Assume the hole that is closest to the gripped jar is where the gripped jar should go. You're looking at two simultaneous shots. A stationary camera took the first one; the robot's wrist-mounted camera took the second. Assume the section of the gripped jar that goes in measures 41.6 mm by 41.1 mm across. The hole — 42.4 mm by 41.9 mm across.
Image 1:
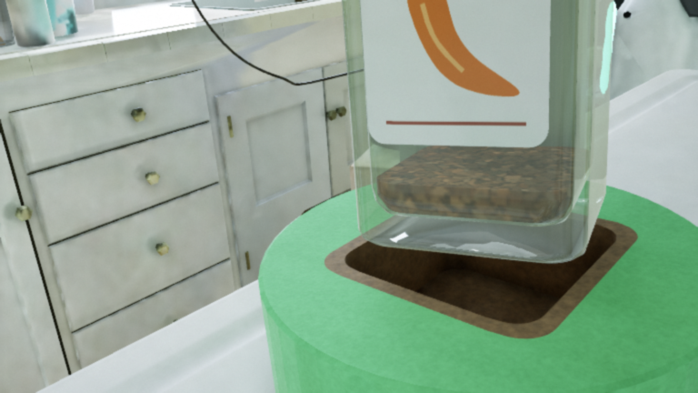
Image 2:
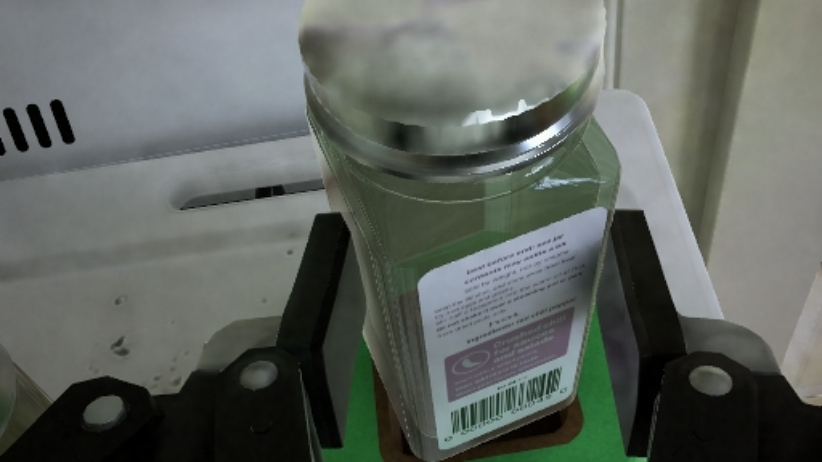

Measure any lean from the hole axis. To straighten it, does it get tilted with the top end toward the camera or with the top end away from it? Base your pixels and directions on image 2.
Top away

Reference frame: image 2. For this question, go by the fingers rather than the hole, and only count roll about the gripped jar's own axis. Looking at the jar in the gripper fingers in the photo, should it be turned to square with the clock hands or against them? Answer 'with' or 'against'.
with

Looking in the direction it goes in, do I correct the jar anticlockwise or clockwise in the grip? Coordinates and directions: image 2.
clockwise

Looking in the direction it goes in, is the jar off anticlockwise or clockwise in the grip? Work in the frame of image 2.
anticlockwise

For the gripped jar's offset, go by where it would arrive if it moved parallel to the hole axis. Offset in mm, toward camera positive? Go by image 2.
1.9 mm

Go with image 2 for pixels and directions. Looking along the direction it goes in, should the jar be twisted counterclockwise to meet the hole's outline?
No.

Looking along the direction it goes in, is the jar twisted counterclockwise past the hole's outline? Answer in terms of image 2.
Yes.

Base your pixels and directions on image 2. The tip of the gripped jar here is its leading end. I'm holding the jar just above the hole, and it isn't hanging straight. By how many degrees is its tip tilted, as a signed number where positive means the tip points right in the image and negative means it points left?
-4°

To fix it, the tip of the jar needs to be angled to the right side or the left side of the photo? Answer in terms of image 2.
It needs to be angled to the right side.

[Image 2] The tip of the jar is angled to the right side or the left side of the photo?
It is angled to the left side.
